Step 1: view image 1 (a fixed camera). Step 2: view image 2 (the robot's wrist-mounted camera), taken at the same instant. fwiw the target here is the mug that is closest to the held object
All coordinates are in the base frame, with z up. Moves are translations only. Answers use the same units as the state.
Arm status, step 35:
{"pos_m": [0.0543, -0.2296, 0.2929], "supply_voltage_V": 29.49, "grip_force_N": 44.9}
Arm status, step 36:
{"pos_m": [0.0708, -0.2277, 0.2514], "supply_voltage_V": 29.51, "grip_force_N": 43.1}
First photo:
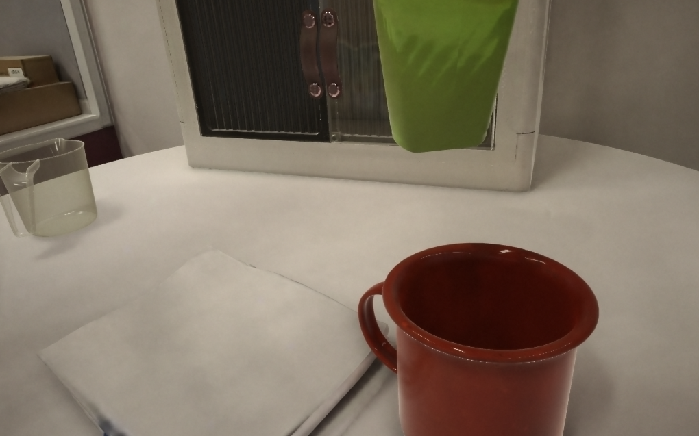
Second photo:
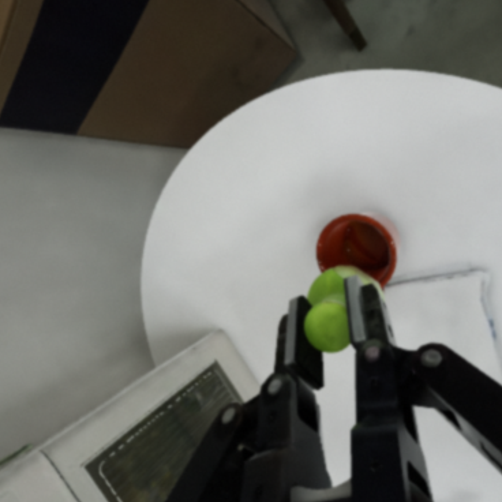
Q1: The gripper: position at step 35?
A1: [0.0543, -0.2296, 0.2929]
